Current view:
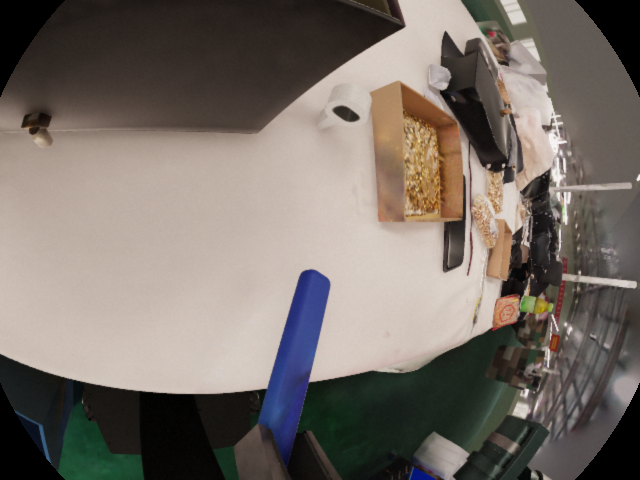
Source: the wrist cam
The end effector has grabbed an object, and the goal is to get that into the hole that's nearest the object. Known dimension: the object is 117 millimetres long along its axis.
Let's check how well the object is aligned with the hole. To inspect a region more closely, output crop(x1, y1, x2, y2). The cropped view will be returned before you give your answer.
crop(160, 0, 550, 390)
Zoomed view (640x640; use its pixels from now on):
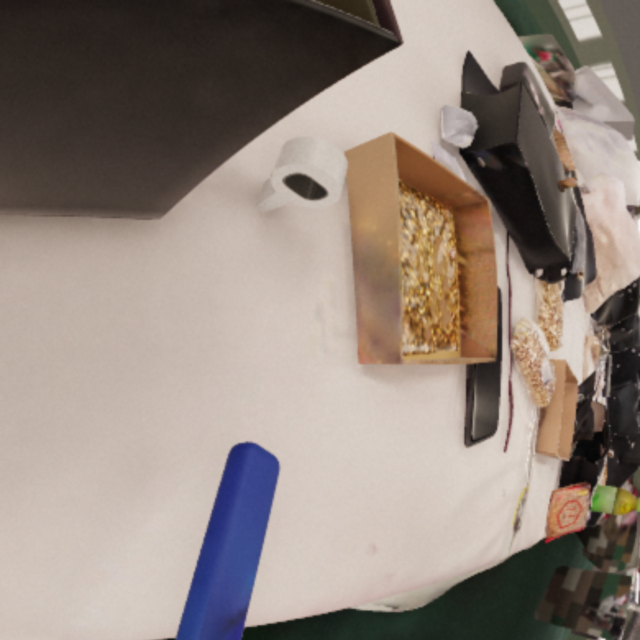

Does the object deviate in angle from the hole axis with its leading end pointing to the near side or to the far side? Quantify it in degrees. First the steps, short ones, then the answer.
If it were straight, the object would be seen about 91° from end-on
It's seen about 62° from end-on
Its back end leans 91 - 62 = 29° to the near side, so its leading end points to the far side
=> Far side, 29 degrees

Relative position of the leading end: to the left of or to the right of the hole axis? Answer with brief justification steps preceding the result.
Leading end at (257, 448), hole at (305, 187)
Gap along the axis ≈ 118.8 mm
Pushed straight in, it lands at (327, 184)
Its miss has a component of 20.4 px right
Scale that way ≈ 2.2 px/mm
Offset = 20.4 / 2.2 = 9.3 mm
=> Right

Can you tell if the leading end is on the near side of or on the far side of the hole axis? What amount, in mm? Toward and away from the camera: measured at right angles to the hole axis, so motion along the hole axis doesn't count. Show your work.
Leading end at (257, 448), hole at (305, 187)
Gap along the axis ≈ 118.8 mm
Pushed straight in, it lands at (327, 184)
Its miss has a component of 8.9 px to the near side
Scale that way ≈ 1.29 px/mm
Offset = 8.9 / 1.29 = 6.9 mm
=> Near side, 6.9 mm
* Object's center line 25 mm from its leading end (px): (241, 511)
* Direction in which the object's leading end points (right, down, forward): [0.21, -0.79, 0.58]
